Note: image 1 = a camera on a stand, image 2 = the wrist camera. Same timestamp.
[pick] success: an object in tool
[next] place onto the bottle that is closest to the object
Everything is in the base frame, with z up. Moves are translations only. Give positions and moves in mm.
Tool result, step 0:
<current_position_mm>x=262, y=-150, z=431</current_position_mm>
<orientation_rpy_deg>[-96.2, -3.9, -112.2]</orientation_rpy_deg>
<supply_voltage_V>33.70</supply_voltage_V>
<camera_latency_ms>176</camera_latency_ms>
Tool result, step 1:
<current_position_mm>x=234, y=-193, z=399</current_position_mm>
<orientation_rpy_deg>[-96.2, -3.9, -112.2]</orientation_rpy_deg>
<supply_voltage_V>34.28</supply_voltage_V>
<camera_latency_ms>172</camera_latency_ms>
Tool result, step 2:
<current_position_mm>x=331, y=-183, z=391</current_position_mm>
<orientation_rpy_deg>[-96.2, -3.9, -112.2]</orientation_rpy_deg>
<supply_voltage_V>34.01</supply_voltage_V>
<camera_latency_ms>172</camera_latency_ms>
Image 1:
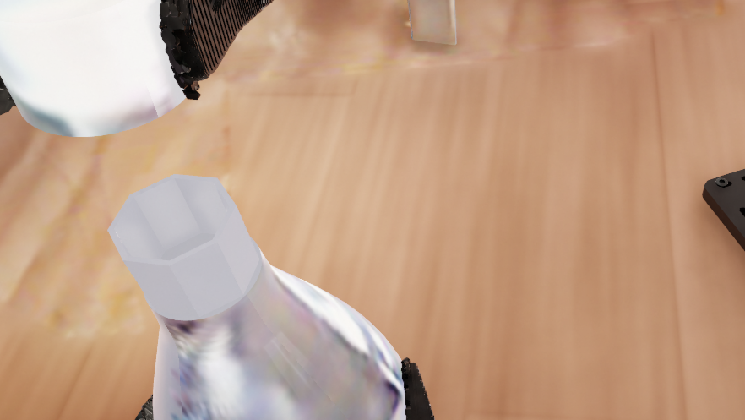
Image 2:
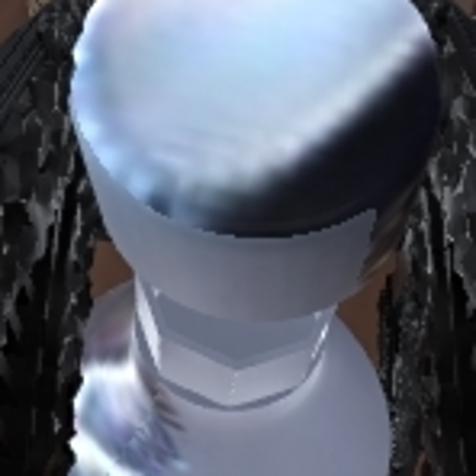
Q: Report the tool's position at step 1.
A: x=234, y=-193, z=399
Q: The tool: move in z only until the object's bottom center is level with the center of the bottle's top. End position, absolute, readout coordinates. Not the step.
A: x=331, y=-183, z=357
